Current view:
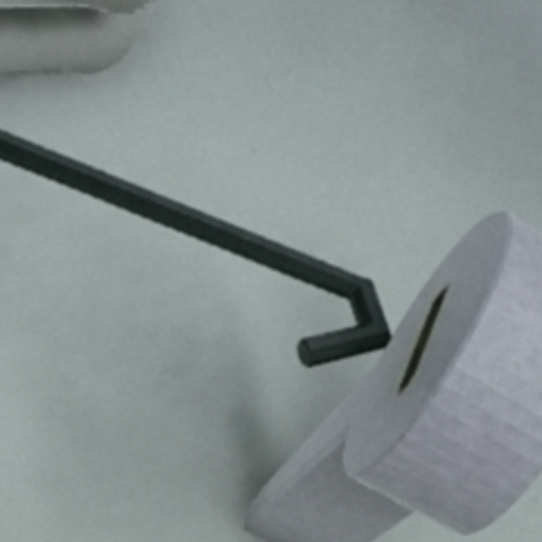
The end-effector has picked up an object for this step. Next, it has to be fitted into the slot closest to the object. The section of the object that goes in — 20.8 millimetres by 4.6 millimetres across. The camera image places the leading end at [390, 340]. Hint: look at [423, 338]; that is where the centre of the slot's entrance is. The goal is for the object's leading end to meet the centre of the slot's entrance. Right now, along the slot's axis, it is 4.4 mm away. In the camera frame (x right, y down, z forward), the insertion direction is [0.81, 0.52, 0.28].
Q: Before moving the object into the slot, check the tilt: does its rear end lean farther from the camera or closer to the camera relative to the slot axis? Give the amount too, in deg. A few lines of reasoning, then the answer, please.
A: If it were straight, the object would be seen about 79° from end-on
It's seen about 86° from end-on
Its rear end leans 86 - 79 = 7° farther from the camera, so its leading end points closer to the camera
So: 7 deg farther

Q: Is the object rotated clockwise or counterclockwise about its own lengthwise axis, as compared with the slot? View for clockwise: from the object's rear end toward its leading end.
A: Counterclockwise

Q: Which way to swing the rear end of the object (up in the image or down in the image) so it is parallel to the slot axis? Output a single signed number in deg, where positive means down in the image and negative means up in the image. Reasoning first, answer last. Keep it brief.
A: Leading end at [390, 340]
50 mm back along its center line: [97, 223]
If it were straight, that would be at [115, 180]
The difference has a component of 47.2 px down in the image
At about 6.46 px/mm, that's 47.2 / 6.46 = 7.3 mm
Its rear end leans asin(7.3 / 50) = 8° that way, so its leading end points up in the image
So: -8

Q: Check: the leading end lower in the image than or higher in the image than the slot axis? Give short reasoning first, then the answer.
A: Leading end at [390, 340], slot at [423, 338]
Gap along the axis ≈ 4.4 mm
Pushed straight in, it lands at [413, 353]
Its miss has a component of 18.3 px down in the image
Scale that way ≈ 6.01 px/mm
Offset = 18.3 / 6.01 = 3.0 mm
So: Lower

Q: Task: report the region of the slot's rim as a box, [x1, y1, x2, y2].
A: [399, 287, 448, 392]

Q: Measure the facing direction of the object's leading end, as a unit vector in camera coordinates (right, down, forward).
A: [0.90, 0.39, 0.19]
